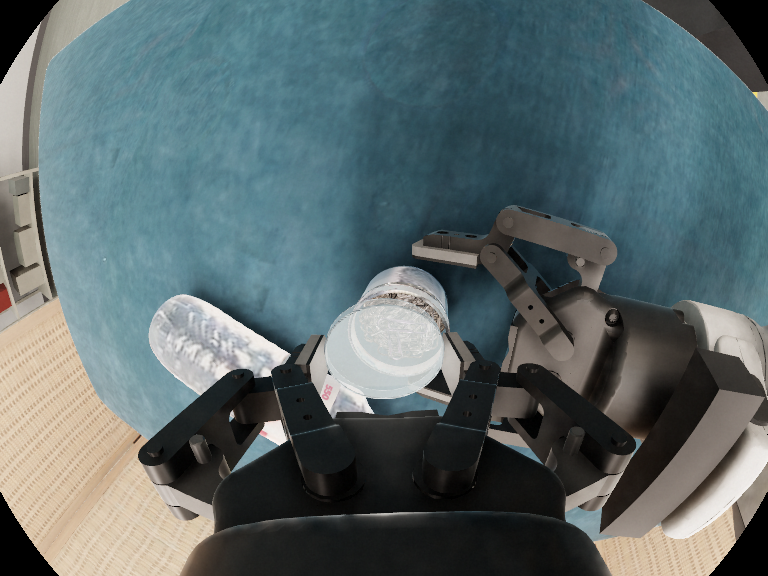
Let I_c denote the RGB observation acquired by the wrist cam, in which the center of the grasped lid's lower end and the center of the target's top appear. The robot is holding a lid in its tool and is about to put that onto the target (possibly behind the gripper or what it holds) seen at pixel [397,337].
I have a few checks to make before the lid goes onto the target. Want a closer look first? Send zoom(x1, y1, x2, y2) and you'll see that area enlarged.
zoom(280, 210, 520, 450)
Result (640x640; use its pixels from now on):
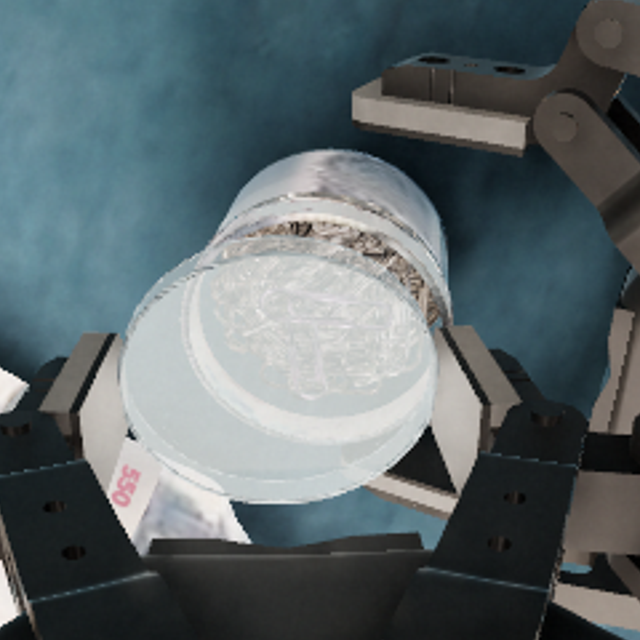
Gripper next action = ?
Tilt the lid's rear end 11° left, pivoting on its leading end. Shift the lid 5.3 mm right and 1.9 mm towards the camera. Then guide it straight on.
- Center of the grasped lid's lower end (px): [278, 372]
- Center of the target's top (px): [313, 339]
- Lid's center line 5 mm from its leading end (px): [278, 388]
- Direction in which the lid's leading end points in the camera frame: [-0.02, -0.44, 0.90]
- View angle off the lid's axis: 38°
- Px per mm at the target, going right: 4.8
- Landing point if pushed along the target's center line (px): [287, 340]
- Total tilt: 11°
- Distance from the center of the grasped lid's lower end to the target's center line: 5.6 mm
